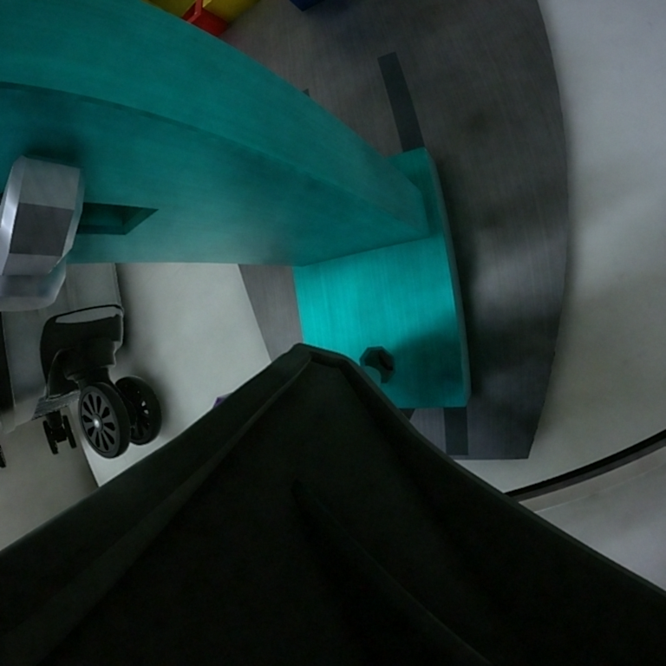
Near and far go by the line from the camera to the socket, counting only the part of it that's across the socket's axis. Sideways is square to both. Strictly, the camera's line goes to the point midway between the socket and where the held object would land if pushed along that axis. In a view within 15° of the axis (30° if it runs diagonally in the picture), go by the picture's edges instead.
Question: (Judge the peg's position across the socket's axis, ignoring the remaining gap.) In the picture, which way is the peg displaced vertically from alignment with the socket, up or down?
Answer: Down
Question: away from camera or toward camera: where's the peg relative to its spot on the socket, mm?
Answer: away from camera, 2.6 mm
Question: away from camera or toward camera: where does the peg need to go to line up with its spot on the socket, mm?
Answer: toward camera, 2.6 mm
